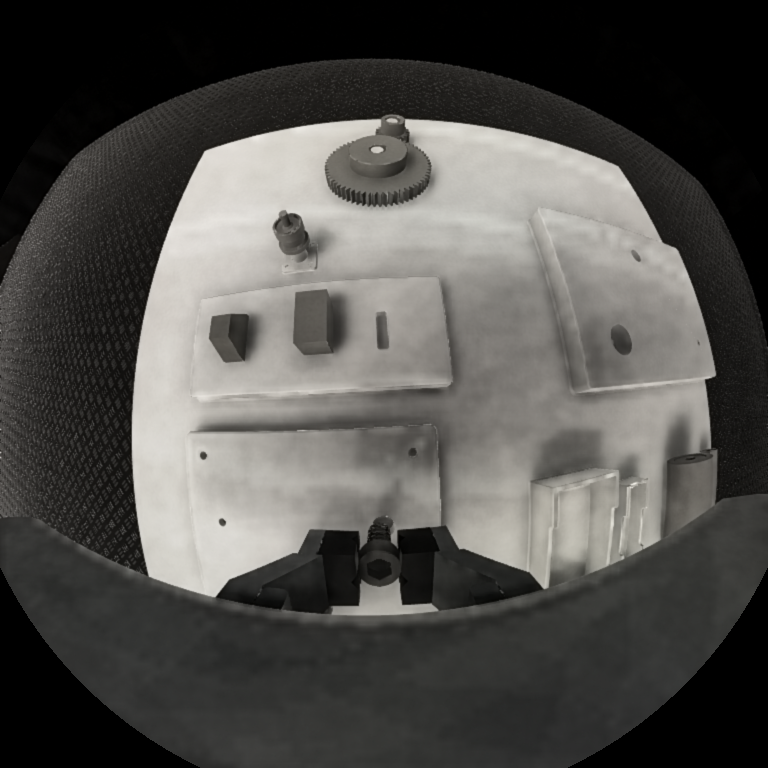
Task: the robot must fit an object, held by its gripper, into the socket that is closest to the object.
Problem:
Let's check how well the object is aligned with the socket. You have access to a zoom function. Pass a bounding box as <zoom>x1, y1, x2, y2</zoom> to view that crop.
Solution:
<zoom>330, 490, 430, 590</zoom>
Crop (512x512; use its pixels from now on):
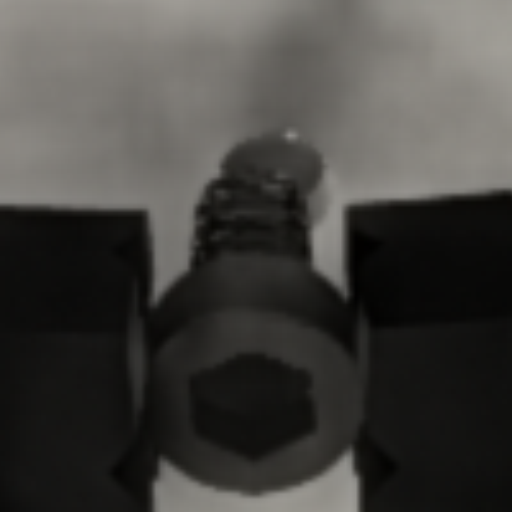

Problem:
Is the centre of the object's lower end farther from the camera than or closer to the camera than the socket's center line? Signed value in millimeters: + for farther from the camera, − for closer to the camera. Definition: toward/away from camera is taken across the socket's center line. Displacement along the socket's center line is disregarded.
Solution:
-0.1

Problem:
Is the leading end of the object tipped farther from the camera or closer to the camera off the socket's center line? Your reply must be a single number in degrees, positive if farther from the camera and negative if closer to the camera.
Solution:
-5

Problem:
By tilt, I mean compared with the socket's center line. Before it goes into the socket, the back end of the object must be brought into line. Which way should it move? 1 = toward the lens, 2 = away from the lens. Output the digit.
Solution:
1

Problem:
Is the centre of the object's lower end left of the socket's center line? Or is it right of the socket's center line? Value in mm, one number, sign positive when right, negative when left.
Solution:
-1.7

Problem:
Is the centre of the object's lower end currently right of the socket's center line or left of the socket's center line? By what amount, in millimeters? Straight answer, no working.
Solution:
1.7 mm left
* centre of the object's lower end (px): (251, 214)
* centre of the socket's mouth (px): (273, 189)
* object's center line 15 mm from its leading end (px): (252, 303)
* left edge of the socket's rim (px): (215, 189)
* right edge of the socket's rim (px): (332, 189)
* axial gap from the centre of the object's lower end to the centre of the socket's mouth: 6.4 mm
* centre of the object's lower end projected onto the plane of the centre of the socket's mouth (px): (251, 188)
